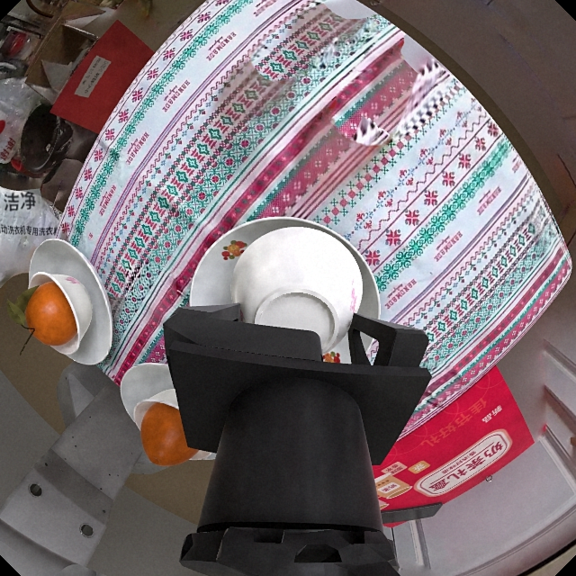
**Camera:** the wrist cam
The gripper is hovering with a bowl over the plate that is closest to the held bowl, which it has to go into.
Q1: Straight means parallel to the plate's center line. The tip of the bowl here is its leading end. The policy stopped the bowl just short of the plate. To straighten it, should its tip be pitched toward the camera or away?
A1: Its tip should be pitched away from the camera.

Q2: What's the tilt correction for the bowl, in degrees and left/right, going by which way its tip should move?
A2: 4° right

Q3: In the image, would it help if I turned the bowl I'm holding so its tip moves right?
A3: Yes

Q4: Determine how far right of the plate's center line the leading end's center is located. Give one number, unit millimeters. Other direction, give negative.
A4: 8.1

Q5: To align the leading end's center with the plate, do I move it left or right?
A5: left

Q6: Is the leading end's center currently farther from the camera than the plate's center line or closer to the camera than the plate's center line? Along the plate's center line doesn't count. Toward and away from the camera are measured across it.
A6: closer

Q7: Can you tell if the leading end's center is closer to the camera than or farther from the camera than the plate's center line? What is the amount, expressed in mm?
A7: 28.9 mm closer
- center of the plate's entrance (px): (281, 318)
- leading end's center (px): (296, 292)
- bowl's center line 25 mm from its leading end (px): (296, 305)
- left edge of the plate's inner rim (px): (191, 296)
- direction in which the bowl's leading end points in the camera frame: [0.03, -0.37, 0.93]
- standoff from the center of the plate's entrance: 6.0 mm
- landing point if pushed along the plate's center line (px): (297, 290)
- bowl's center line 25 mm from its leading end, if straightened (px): (294, 304)
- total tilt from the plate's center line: 5°
